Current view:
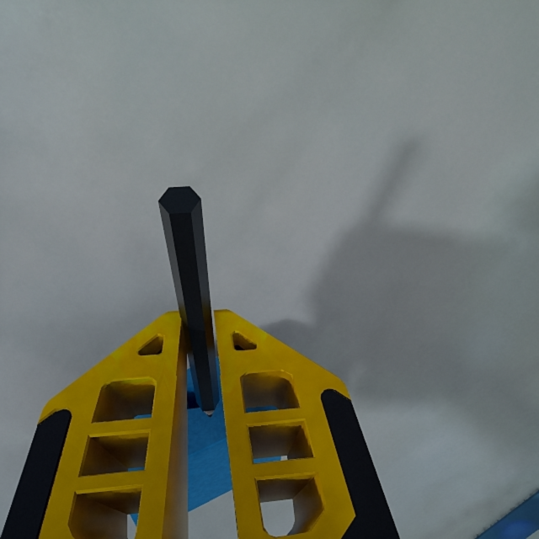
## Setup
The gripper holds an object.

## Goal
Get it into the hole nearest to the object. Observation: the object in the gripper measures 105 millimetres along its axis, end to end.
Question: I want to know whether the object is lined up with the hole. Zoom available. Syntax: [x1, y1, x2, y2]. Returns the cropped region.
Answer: [150, 370, 280, 500]
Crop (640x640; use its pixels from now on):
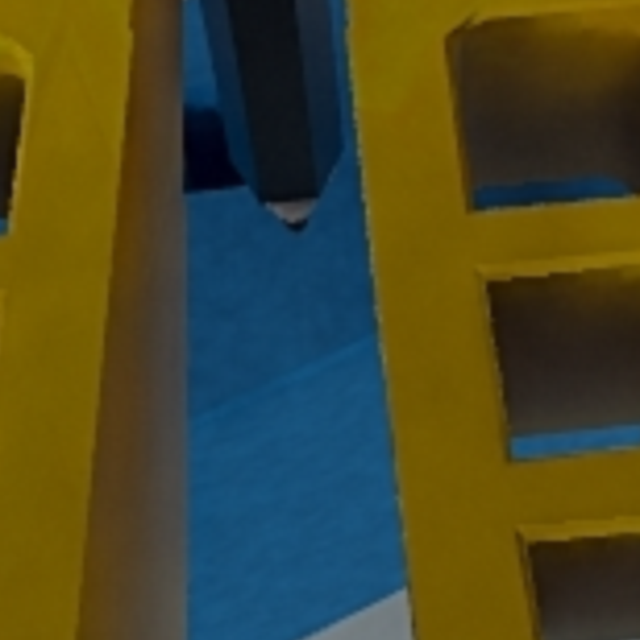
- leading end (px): [297, 225]
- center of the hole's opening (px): [209, 136]
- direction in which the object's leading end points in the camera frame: [-0.05, 0.60, 0.80]
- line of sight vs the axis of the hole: 30.2 degrees
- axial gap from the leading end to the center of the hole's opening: 5.4 mm

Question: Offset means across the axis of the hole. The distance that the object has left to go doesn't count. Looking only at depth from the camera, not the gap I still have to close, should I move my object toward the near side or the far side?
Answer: Toward the far side.

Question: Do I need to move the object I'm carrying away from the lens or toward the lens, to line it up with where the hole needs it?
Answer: I need to move it away from the lens.

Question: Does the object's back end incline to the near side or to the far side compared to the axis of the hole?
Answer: near side

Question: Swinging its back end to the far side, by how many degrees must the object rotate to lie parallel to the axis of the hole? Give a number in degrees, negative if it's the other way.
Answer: 7.5
